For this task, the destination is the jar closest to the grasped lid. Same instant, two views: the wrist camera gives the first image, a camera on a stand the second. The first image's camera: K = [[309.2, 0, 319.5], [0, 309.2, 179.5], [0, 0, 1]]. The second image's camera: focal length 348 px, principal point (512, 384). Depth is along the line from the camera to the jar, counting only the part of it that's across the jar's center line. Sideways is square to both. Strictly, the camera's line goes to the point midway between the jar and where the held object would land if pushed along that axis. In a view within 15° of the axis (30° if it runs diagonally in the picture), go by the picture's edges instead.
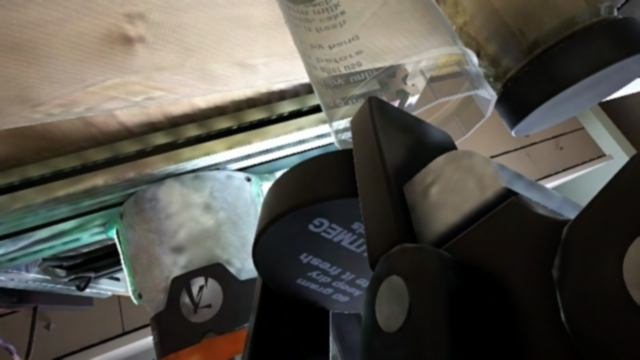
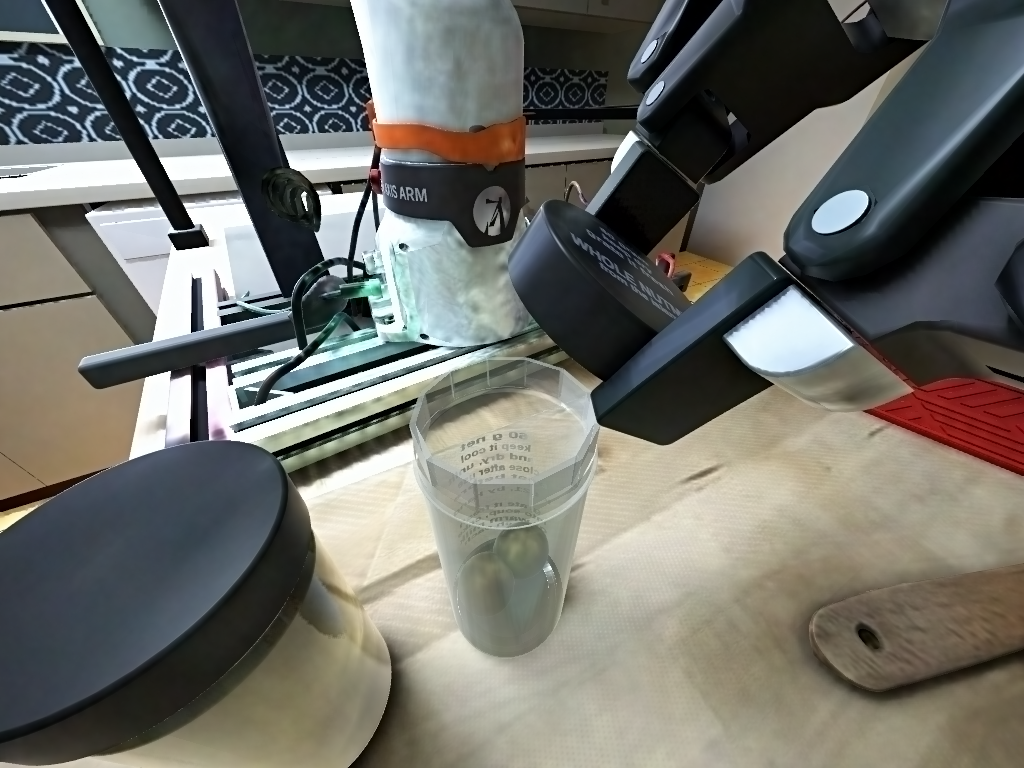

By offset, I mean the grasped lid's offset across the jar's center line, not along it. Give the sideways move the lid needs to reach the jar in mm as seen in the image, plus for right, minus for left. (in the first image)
+25 mm

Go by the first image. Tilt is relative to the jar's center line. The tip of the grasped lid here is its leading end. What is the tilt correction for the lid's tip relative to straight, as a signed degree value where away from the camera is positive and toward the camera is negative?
-32°

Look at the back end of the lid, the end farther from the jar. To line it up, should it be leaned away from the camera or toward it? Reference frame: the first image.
Away

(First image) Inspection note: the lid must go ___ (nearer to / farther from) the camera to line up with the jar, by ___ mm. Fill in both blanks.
Farther from, 10 mm

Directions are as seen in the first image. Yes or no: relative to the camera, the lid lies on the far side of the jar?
No

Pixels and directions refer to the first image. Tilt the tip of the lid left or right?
Left
